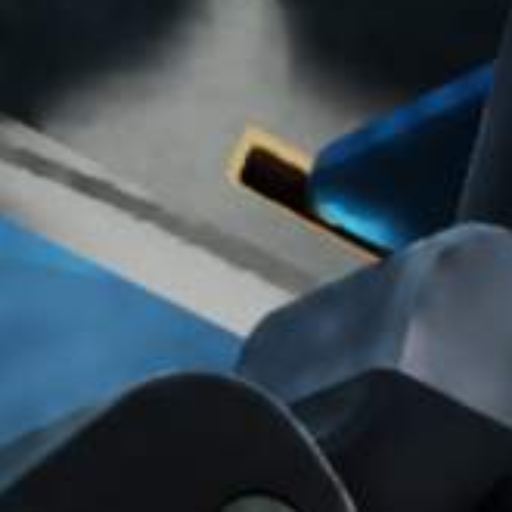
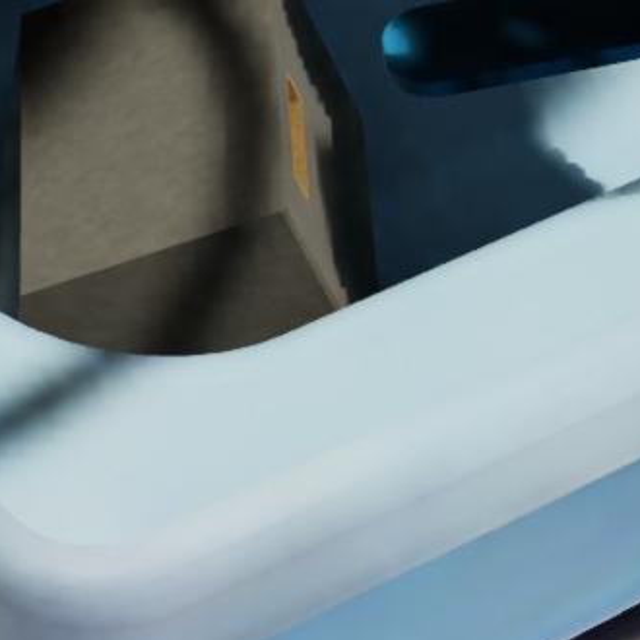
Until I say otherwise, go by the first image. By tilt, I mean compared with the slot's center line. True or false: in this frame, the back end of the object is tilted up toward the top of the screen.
True
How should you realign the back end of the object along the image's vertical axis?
Tilt it down
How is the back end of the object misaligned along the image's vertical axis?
Tilted up
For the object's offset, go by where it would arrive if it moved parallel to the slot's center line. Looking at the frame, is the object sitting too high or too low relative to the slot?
Too low
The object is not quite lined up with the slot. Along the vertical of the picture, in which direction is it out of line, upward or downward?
Downward
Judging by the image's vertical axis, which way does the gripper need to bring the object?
Up
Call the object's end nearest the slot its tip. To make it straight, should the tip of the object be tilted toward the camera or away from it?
The tip should be tilted 2.6° away from the camera.
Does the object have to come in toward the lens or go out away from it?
out
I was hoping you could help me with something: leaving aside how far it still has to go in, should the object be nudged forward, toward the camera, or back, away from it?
back
